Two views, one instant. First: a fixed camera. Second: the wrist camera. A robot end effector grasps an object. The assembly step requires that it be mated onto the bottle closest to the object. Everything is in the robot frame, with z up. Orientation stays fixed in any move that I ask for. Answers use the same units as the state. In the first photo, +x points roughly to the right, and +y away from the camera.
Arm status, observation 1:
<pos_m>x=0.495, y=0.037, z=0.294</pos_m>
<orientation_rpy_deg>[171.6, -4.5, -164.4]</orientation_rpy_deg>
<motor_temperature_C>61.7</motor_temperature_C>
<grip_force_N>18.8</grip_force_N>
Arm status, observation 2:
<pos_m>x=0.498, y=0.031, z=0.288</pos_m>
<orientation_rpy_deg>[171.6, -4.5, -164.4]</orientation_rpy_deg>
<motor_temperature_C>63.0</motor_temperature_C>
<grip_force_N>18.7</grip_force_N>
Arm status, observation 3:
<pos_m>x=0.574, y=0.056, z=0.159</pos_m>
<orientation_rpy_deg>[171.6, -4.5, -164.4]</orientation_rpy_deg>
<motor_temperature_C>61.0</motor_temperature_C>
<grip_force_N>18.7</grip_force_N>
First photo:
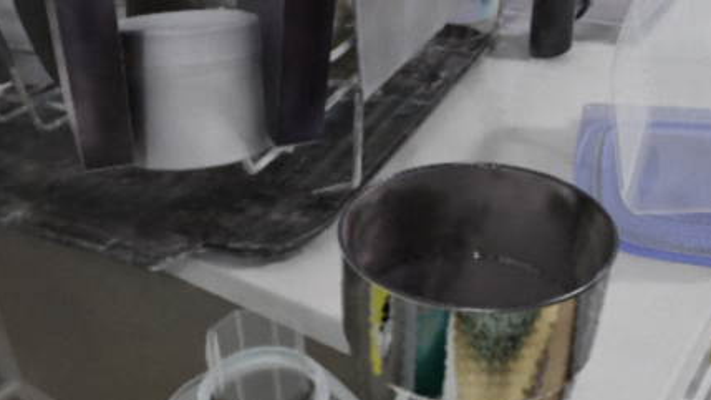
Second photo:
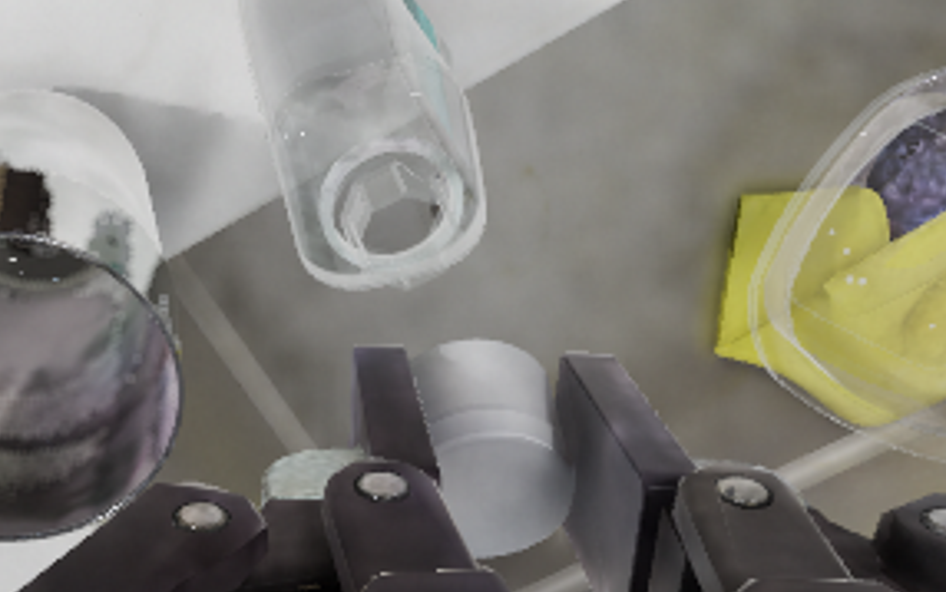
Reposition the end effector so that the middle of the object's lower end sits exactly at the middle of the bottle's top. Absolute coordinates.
x=0.579, y=0.048, z=0.126

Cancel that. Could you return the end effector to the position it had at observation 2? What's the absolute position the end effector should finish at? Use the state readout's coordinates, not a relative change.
x=0.498, y=0.031, z=0.288

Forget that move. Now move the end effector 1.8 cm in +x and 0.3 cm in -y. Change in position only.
x=0.018, y=-0.003, z=0.000
